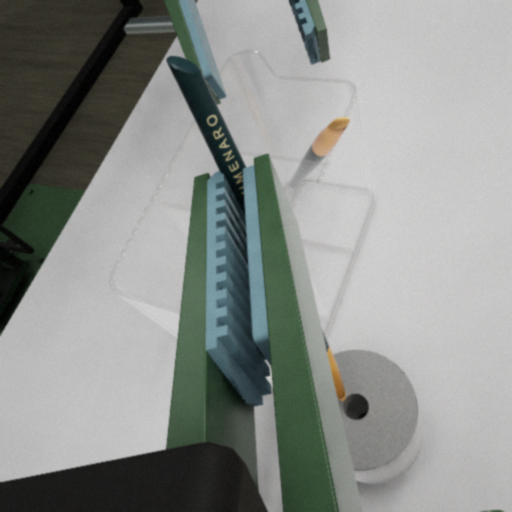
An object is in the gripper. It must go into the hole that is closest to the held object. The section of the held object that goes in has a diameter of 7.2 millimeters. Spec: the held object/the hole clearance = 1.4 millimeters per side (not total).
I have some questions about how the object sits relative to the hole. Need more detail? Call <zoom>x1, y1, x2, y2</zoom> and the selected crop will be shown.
<zoom>290, 340, 390, 440</zoom>
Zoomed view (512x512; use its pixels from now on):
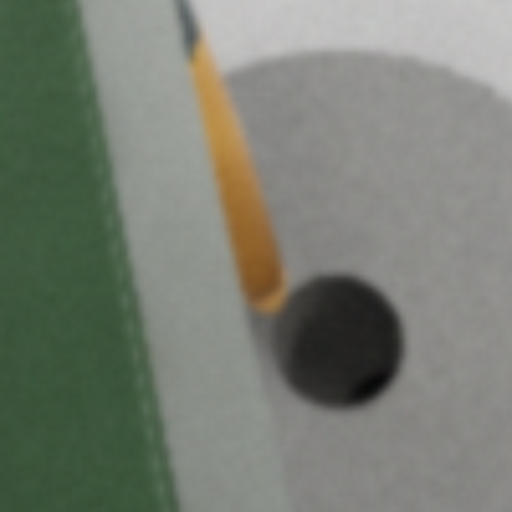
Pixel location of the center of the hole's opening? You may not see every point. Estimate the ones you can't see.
(336, 341)
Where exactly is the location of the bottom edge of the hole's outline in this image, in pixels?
(342, 408)
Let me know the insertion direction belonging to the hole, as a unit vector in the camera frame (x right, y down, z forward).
[0.31, 0.47, 0.83]
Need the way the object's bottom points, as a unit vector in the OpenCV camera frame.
[0.32, 0.63, 0.71]
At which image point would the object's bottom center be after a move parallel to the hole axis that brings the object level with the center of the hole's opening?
(276, 313)
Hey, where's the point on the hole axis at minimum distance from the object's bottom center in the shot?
(335, 340)
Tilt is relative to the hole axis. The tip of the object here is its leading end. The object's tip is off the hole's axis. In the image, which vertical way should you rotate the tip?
Up
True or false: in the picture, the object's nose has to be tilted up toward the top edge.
True
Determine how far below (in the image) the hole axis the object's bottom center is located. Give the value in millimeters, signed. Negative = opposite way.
-2.4
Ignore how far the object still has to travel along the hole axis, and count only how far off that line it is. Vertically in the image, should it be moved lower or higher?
Lower
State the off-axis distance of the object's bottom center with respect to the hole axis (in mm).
5.0 mm
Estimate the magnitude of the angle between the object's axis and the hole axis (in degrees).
11°
